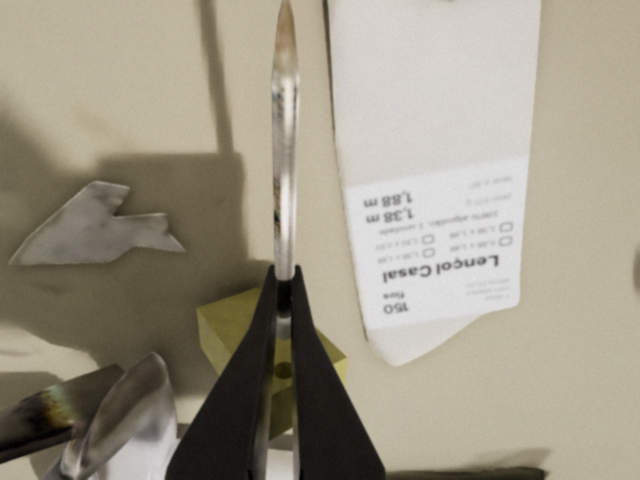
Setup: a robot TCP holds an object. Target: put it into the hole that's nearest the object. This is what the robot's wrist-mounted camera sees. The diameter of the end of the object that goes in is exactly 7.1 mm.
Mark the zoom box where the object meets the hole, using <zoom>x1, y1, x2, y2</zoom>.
<zoom>220, 250, 390, 420</zoom>
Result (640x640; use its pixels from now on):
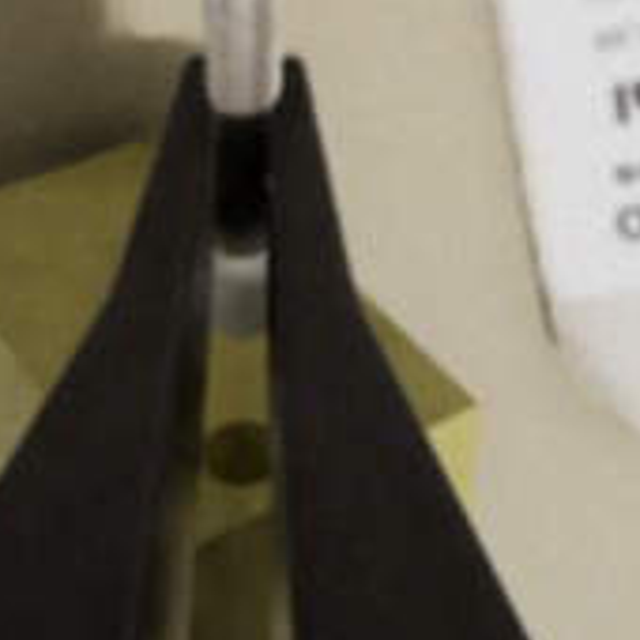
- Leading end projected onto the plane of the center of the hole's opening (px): (239, 456)
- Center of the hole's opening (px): (242, 452)
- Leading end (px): (242, 313)
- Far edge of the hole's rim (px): (243, 420)
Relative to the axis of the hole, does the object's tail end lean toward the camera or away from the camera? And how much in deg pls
Toward, 13°
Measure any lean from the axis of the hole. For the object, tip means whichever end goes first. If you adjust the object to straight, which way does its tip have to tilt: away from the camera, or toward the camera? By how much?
Toward the camera, 13 degrees
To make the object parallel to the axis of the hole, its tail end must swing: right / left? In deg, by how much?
0°
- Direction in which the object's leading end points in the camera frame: [-0.06, 0.74, 0.67]
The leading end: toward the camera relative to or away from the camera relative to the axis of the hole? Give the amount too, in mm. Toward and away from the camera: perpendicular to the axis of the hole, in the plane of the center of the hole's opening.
Toward, 1 mm
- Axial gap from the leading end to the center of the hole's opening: 22 mm
